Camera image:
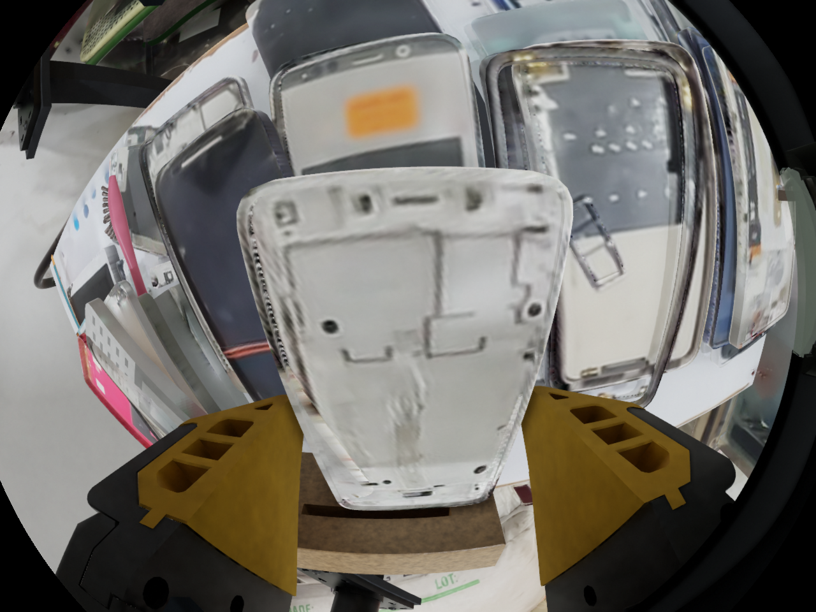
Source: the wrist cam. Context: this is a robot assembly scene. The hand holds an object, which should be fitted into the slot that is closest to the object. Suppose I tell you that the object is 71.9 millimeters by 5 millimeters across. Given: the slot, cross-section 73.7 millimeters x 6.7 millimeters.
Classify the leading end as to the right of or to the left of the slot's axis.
right
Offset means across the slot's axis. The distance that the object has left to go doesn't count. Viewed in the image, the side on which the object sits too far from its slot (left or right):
Right
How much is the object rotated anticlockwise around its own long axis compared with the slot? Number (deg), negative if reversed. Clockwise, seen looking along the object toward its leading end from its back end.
1
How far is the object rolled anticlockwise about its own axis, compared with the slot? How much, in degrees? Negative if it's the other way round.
1
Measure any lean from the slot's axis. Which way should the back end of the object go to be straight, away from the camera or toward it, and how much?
Away from the camera, 9 degrees.
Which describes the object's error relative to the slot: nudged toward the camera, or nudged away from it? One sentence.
It's nudged away from the camera.
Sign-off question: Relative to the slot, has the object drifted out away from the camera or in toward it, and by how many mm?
Out away from the camera, 1 mm
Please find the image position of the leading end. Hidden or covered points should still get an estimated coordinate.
(415, 505)
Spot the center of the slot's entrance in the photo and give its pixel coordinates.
(374, 513)
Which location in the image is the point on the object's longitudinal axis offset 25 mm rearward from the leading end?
(414, 483)
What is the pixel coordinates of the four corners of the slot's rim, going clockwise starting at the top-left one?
(303, 503), (450, 504), (451, 515), (301, 514)
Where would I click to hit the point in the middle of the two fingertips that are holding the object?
(412, 404)
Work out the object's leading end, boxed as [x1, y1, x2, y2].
[349, 494, 480, 509]
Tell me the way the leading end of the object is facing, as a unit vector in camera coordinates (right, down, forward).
[0.03, 0.86, 0.51]
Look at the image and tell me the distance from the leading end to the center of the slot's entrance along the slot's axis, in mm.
1 mm
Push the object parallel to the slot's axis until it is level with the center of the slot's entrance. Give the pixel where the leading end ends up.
(415, 506)
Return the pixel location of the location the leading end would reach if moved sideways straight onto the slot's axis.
(374, 512)
